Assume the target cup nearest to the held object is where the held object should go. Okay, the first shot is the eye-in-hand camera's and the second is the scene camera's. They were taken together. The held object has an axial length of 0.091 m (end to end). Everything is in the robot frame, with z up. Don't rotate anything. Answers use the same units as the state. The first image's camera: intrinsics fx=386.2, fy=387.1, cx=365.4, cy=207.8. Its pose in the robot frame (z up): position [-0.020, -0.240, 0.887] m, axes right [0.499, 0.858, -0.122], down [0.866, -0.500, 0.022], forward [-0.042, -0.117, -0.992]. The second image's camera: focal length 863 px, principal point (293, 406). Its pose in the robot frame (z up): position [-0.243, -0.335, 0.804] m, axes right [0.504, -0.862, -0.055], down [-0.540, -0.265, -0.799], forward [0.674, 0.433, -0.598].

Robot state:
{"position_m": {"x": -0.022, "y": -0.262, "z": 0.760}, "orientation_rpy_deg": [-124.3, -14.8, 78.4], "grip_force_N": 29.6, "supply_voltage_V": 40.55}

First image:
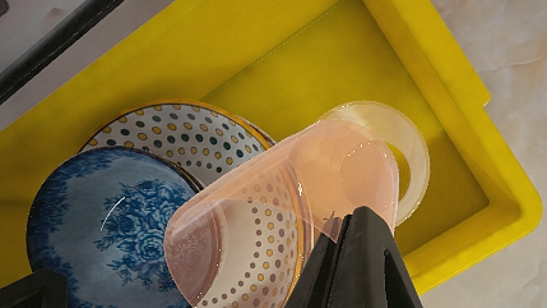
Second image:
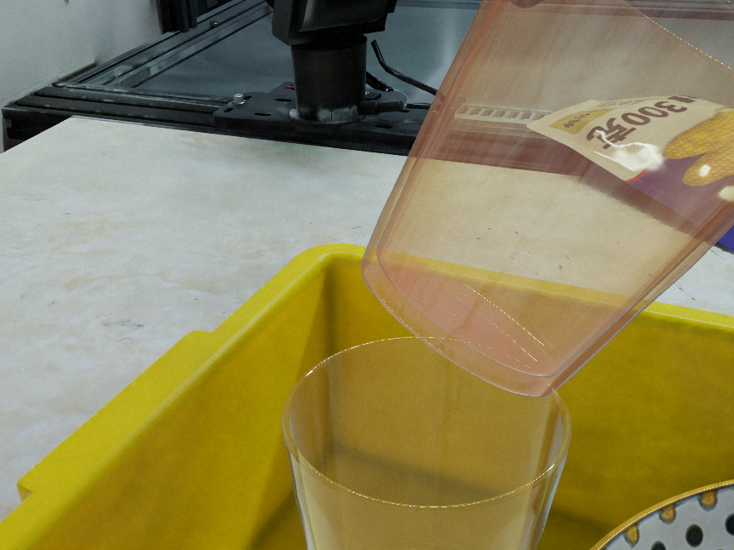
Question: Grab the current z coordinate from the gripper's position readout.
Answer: 0.760 m
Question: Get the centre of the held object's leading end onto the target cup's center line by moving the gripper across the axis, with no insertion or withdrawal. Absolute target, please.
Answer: {"x": -0.023, "y": -0.255, "z": 0.760}
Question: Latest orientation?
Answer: [-124.3, -14.8, 78.4]
